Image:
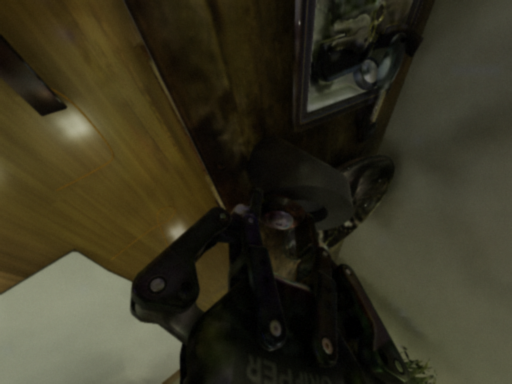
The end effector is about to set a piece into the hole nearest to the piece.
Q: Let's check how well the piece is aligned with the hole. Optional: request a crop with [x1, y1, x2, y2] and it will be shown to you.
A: [190, 110, 370, 290]
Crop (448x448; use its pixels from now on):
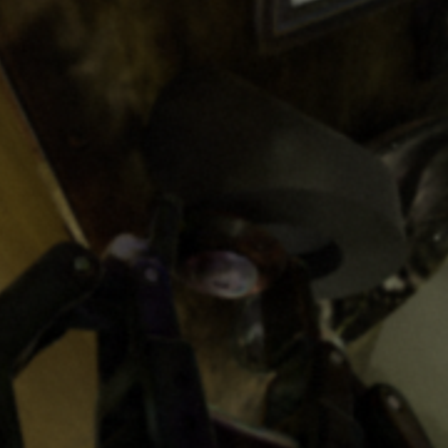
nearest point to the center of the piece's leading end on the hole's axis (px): x=276, y=261
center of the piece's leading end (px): x=224, y=226
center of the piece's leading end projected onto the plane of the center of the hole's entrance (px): x=225, y=222
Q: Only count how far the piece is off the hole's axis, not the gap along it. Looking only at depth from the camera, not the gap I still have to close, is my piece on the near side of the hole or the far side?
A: It's on the near side.
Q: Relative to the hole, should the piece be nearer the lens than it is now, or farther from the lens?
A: Farther
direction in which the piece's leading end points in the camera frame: [0.23, -0.80, 0.56]
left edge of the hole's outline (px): x=215, y=250
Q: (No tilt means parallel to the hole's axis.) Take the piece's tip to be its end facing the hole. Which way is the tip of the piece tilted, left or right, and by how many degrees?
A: Right, 3 degrees
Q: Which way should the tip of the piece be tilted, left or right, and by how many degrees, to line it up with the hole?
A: Left, 3 degrees
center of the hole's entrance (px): x=277, y=256
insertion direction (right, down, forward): [0.18, -0.82, 0.55]
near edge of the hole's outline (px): x=282, y=224
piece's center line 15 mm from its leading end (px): x=218, y=260
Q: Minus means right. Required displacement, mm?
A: -21.6 mm
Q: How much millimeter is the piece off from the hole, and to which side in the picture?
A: 21.6 mm to the left
